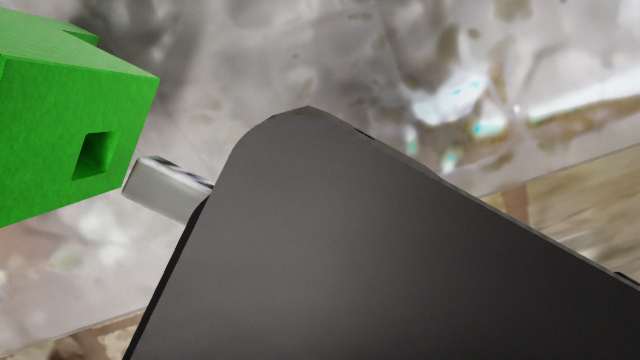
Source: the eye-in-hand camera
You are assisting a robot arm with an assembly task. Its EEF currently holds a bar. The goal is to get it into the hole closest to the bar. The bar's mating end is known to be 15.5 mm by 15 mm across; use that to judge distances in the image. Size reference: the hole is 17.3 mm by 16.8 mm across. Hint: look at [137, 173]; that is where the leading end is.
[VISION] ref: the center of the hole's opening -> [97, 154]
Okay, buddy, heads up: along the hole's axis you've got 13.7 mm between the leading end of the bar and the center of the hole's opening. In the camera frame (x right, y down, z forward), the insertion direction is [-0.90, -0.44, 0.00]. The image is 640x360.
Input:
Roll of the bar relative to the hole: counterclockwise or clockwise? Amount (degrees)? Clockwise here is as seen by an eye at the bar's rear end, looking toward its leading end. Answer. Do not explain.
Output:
7.5° clockwise
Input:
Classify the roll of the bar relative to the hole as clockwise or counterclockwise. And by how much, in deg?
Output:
7.5° clockwise
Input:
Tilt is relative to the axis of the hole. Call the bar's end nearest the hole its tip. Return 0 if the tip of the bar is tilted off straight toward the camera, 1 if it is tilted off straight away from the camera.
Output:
0
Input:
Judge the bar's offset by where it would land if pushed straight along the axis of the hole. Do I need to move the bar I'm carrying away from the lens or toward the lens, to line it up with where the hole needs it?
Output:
I need to move it toward the lens.
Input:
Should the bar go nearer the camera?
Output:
Yes
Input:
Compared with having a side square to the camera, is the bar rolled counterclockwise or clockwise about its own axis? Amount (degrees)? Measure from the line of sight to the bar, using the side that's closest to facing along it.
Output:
15.8° counterclockwise
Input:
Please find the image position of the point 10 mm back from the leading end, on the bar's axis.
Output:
[165, 186]
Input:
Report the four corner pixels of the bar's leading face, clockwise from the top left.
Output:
[137, 155], [155, 153], [138, 189], [118, 196]
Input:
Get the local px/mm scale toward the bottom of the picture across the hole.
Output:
3.1
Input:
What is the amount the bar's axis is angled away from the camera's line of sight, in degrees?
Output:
72.8
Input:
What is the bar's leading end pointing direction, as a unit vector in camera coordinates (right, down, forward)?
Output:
[-0.89, -0.45, -0.11]
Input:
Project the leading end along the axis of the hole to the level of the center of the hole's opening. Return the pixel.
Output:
[101, 156]
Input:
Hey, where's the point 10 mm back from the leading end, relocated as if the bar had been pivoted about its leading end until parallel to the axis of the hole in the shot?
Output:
[164, 186]
